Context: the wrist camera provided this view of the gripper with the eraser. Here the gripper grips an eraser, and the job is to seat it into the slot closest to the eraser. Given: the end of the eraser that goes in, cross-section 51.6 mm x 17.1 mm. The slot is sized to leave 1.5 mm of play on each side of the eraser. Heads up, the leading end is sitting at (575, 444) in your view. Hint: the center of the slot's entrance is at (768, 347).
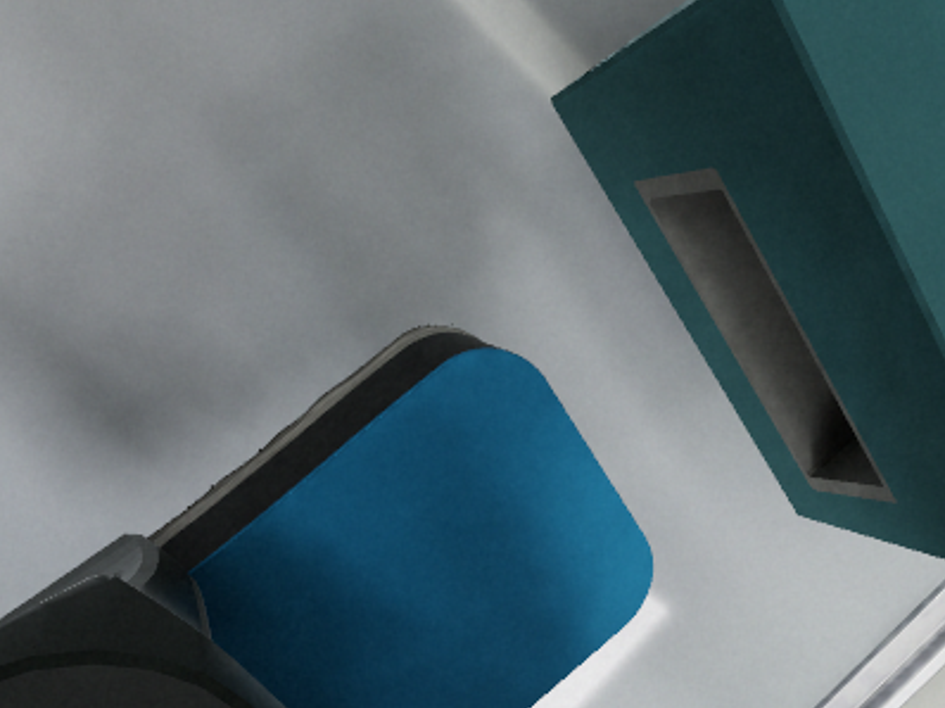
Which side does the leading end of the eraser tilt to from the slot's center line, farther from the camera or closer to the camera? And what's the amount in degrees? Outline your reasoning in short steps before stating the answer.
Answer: If it were straight, the eraser would be seen about 76° from end-on
It's seen about 77° from end-on
Its rear end leans 77 - 76 = 1° farther from the camera, so its leading end points closer to the camera
So: closer, 1°
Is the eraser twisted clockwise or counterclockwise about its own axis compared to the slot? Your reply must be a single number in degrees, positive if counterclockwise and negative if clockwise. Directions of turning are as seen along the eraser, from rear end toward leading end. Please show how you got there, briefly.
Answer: Across its leading end, its midline runs from (509, 341) to (632, 532)
Matched to the slot, that would run from (501, 339) to (641, 538)
So it's rolled about 10° clockwise
So: -10
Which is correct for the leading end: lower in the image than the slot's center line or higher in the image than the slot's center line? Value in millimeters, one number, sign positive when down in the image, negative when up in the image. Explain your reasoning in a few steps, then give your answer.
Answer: Leading end at (575, 444), slot at (768, 347)
Gap along the axis ≈ 33.5 mm
Pushed straight in, it lands at (742, 306)
Its miss has a component of 47.7 px up in the image
Scale that way ≈ 6.6 px/mm
Offset = 47.7 / 6.6 = 7.2 mm
So: -7.2
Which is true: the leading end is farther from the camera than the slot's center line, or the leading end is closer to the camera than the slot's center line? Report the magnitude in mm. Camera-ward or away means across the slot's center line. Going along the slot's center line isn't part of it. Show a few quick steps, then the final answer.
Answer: Leading end at (575, 444), slot at (768, 347)
Gap along the axis ≈ 33.5 mm
Pushed straight in, it lands at (742, 306)
Its miss has a component of 6.4 px closer to the camera
Scale that way ≈ 3.07 px/mm
Offset = 6.4 / 3.07 = 2.1 mm
So: closer, 2.1 mm
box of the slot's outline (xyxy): [649, 190, 878, 486]
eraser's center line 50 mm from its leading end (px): (294, 675)
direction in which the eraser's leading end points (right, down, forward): [0.76, -0.63, 0.17]
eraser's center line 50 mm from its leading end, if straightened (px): (292, 675)
